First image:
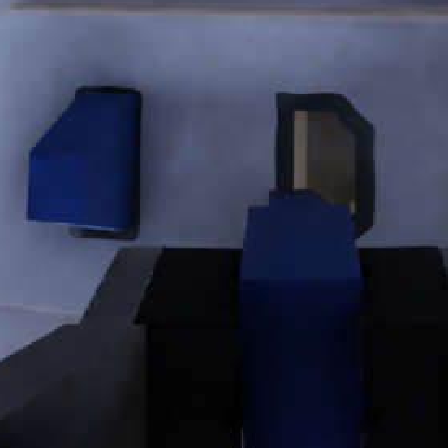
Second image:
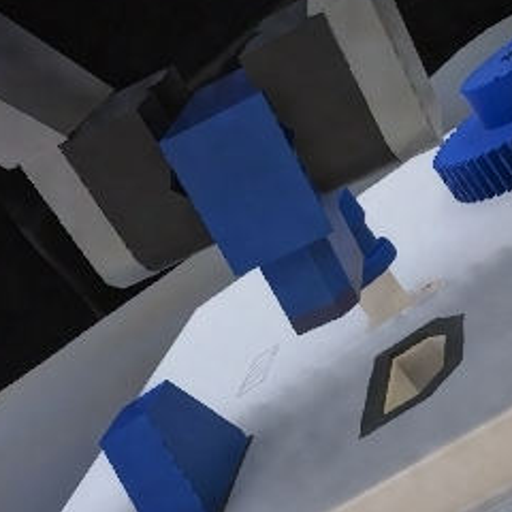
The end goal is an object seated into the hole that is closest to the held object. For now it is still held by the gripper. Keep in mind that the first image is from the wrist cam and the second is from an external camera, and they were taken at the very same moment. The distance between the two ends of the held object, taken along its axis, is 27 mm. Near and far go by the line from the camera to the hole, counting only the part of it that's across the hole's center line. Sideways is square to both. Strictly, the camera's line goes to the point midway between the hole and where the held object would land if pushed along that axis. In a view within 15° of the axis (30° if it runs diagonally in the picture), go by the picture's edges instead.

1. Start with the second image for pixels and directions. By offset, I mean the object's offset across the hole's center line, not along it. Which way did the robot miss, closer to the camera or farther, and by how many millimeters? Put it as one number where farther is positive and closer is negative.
-5 mm
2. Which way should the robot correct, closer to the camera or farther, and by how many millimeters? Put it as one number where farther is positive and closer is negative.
+5 mm
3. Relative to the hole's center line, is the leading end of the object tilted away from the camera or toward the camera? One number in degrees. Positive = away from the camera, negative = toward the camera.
+9
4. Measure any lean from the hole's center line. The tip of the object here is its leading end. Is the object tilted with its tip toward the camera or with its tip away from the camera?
It's tilted 9° with its tip away from the camera.
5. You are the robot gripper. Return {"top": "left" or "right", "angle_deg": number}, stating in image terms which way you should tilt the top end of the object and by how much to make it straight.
{"top": "left", "angle_deg": 9}
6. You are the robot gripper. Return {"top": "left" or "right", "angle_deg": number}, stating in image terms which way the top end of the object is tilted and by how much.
{"top": "right", "angle_deg": 9}
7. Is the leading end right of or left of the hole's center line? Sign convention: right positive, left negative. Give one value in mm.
-2
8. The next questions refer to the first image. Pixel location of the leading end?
[301, 250]
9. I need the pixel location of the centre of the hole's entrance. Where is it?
[323, 171]
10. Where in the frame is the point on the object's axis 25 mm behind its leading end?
[301, 375]
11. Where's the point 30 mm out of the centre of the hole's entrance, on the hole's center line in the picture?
[281, 243]
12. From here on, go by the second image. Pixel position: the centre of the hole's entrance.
[413, 365]
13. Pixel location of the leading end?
[333, 291]
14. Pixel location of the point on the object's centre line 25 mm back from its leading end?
[231, 106]
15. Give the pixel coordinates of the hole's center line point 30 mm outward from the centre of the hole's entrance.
[273, 185]
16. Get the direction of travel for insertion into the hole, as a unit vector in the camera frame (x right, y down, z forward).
[0.59, 0.75, 0.31]
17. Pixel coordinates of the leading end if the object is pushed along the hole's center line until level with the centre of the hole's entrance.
[408, 388]
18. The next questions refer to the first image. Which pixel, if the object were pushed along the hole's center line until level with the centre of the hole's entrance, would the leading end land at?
[321, 211]
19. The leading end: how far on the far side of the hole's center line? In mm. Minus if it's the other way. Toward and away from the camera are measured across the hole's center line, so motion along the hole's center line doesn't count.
+5
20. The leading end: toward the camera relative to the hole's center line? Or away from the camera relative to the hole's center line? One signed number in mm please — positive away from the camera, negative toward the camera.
+5
